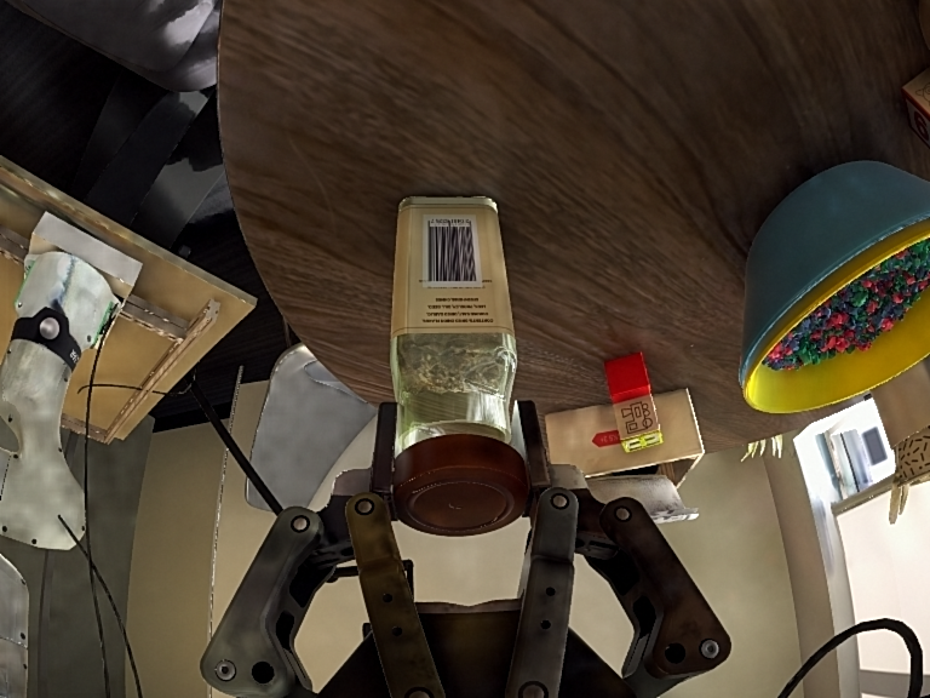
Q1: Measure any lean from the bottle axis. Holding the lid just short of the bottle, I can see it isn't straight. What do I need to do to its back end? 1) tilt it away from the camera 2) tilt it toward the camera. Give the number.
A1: 1
